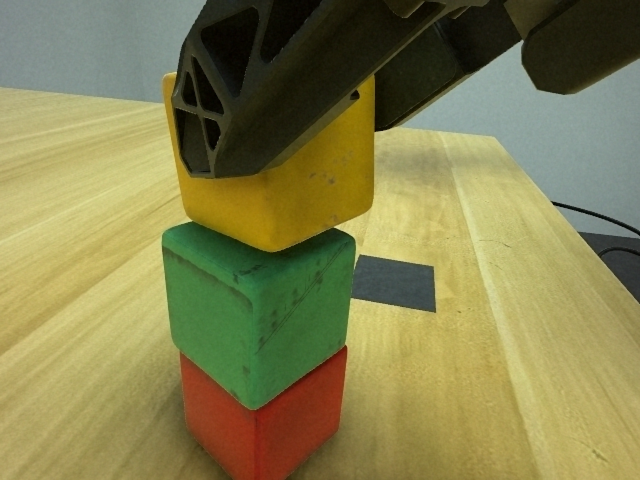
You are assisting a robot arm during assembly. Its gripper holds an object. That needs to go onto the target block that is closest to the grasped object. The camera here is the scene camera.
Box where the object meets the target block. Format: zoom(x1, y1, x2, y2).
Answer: zoom(130, 10, 500, 380)
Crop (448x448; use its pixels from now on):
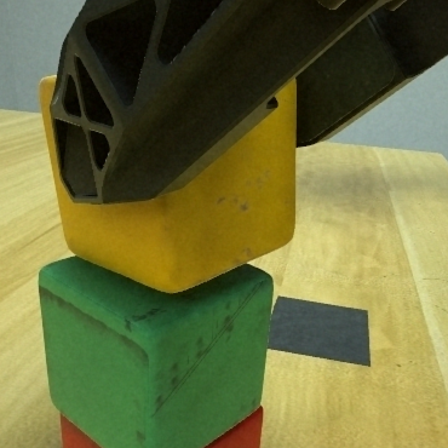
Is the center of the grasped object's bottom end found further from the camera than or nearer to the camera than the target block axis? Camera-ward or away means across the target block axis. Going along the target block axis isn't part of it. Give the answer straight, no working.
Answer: further
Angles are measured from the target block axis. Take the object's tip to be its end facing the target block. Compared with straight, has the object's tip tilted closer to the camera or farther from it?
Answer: Closer to the camera.
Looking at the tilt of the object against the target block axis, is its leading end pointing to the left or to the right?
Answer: right
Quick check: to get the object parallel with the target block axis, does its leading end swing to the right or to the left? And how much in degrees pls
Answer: left, 6°
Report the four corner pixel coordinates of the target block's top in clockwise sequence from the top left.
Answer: x=33, y=264, x=164, y=228, x=278, y=273, x=147, y=332
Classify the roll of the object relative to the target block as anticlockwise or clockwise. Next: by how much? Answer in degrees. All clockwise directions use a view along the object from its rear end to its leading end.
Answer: clockwise, 2°
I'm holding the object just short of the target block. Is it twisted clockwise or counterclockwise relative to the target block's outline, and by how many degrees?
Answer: Clockwise, 2 degrees.
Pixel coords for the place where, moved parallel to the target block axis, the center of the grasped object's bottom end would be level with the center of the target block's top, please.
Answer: x=181, y=259
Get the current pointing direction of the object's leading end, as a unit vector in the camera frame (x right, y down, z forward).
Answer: [0.04, 0.91, 0.40]
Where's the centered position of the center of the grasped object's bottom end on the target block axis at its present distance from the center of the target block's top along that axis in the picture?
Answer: x=158, y=257
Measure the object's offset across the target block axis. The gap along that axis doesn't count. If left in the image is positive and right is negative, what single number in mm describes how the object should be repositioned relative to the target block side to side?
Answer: +5.4 mm
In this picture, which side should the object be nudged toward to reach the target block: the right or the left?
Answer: It should be nudged toward the left.
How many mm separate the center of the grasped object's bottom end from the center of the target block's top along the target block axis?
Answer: 3.0 mm
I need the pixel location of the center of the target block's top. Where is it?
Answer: x=158, y=269
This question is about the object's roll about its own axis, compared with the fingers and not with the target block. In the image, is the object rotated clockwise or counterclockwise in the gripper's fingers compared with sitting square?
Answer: clockwise
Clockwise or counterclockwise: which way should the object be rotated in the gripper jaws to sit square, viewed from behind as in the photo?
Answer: Counterclockwise
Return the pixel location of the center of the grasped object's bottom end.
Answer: x=181, y=248
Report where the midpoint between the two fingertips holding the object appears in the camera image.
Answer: x=149, y=169
